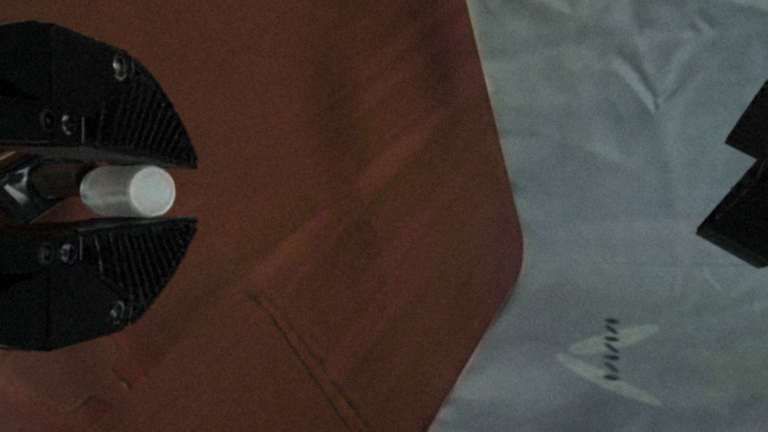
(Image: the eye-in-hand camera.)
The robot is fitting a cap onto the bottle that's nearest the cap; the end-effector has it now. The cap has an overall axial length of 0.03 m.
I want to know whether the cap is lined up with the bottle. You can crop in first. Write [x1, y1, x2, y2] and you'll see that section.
[20, 120, 190, 290]
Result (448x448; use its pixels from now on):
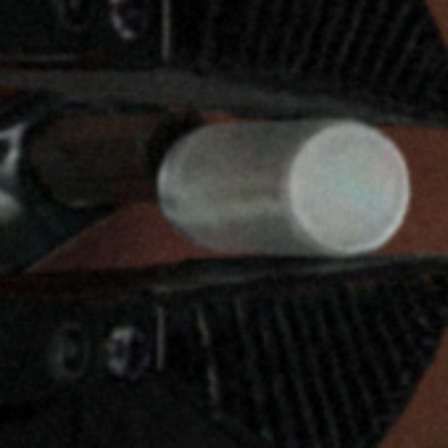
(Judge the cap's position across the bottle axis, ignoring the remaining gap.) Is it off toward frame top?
No
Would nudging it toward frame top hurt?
No
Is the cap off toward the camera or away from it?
away
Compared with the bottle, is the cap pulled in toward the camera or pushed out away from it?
Pushed out
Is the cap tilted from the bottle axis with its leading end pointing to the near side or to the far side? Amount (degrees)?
3 deg to the far side
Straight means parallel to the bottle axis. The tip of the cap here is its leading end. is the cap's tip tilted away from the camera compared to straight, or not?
yes
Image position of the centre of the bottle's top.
(180, 156)
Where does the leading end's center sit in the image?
(224, 187)
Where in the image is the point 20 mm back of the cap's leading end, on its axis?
(305, 187)
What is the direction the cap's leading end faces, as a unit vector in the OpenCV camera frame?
[-0.78, -0.03, 0.63]
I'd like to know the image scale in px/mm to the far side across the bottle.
7.9
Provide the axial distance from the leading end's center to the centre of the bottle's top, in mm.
6.6
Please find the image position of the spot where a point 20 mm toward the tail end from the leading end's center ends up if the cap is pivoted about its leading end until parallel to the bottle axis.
(313, 187)
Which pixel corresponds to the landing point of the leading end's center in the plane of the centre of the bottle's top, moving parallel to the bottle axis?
(197, 187)
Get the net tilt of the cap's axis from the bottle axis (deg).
3
